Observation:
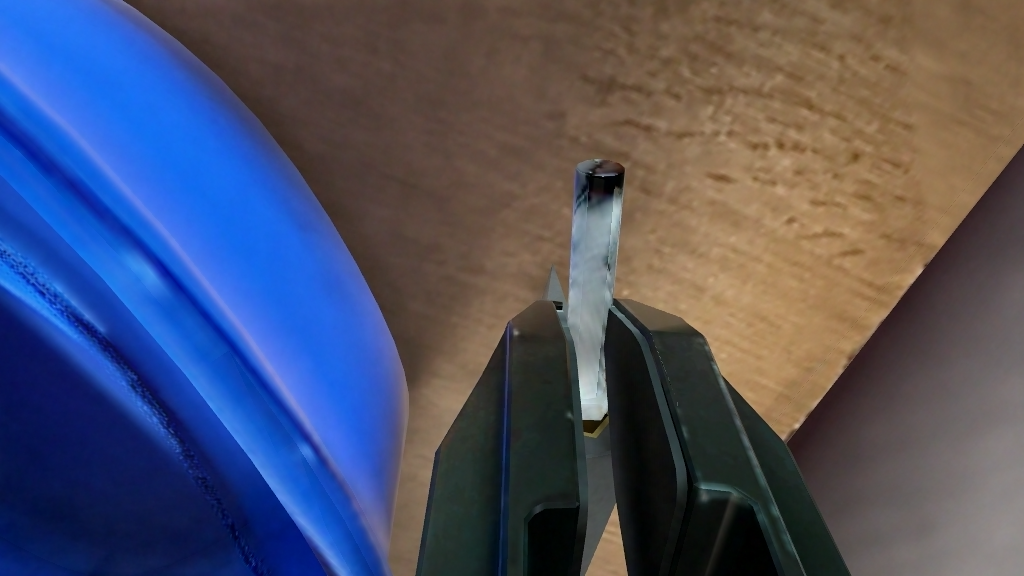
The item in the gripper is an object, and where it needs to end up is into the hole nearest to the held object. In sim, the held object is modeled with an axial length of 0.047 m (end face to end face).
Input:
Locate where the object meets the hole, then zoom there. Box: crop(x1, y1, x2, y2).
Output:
crop(430, 200, 730, 500)
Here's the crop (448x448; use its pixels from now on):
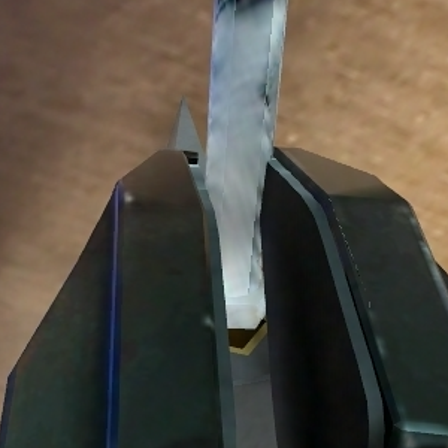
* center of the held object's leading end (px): (228, 302)
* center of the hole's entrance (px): (208, 308)
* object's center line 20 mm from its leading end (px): (238, 170)
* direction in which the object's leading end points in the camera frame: [0.00, 0.86, 0.52]
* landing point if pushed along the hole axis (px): (224, 313)
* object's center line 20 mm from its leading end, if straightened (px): (278, 165)

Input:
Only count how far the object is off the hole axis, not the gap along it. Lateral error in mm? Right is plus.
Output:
2.2 mm

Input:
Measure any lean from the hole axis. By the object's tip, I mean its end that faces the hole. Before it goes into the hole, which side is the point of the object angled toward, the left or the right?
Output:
It's angled toward the right.

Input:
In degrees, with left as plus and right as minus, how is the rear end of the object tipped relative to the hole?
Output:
+12°

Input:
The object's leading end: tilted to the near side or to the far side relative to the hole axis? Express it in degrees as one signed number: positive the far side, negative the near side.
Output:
11

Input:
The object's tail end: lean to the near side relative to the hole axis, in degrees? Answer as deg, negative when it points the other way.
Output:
11
